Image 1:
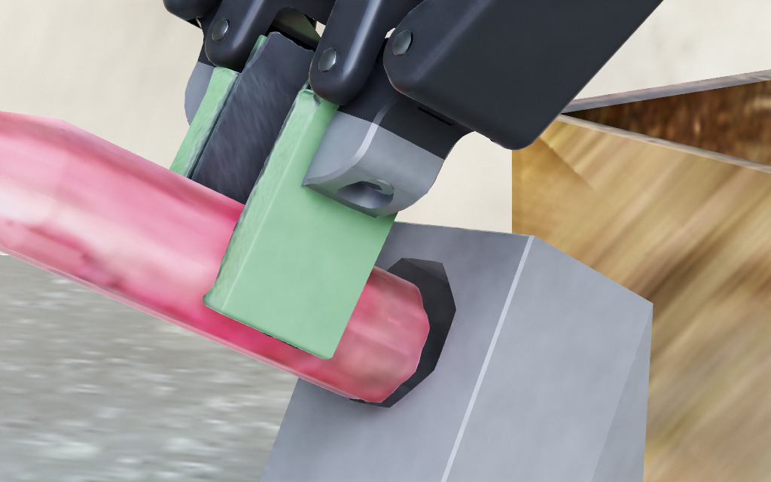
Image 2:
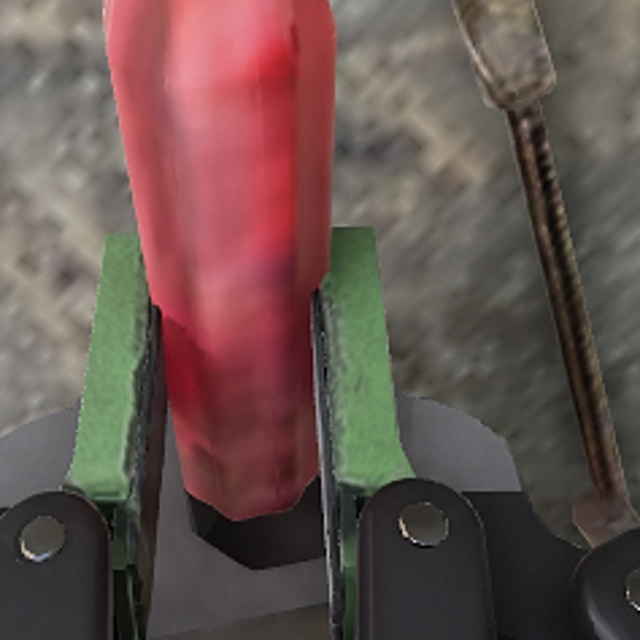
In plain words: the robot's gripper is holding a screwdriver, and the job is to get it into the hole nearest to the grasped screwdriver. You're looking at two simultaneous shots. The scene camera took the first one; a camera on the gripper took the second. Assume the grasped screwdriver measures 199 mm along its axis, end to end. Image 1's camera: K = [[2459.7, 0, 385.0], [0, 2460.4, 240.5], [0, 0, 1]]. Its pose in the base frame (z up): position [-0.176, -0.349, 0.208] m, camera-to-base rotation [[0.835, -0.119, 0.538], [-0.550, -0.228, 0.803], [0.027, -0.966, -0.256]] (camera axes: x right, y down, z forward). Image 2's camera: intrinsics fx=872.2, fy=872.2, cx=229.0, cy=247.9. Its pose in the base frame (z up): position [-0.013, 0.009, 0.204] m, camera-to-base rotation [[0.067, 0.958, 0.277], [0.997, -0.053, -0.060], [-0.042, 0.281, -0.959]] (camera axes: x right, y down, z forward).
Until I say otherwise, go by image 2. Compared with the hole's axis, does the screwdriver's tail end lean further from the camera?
yes
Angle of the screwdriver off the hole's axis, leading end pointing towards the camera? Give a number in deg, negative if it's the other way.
+2
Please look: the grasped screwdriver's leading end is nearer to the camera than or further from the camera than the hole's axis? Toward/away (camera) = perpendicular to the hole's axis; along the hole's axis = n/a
further
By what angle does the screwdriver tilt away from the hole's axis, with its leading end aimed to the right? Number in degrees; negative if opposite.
-1
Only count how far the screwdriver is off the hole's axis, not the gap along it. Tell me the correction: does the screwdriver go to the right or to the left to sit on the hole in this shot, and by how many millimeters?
To the right, 3.0 millimeters
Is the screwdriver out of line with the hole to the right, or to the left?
left
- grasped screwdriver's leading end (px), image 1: (391, 345)
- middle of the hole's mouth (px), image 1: (395, 331)
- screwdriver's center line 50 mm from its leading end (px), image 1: (173, 249)
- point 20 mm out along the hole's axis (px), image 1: (316, 290)
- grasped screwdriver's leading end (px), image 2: (251, 461)
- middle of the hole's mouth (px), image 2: (271, 481)
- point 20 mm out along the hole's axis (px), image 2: (265, 414)
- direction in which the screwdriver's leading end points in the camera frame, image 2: [0.07, 0.72, 0.69]
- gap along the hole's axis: 2.0 mm
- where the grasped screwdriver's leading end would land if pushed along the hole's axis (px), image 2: (251, 467)
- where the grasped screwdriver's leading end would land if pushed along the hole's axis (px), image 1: (398, 349)
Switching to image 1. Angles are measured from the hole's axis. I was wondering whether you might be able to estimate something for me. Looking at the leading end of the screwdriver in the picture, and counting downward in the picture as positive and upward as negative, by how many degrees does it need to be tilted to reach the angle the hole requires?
+2°
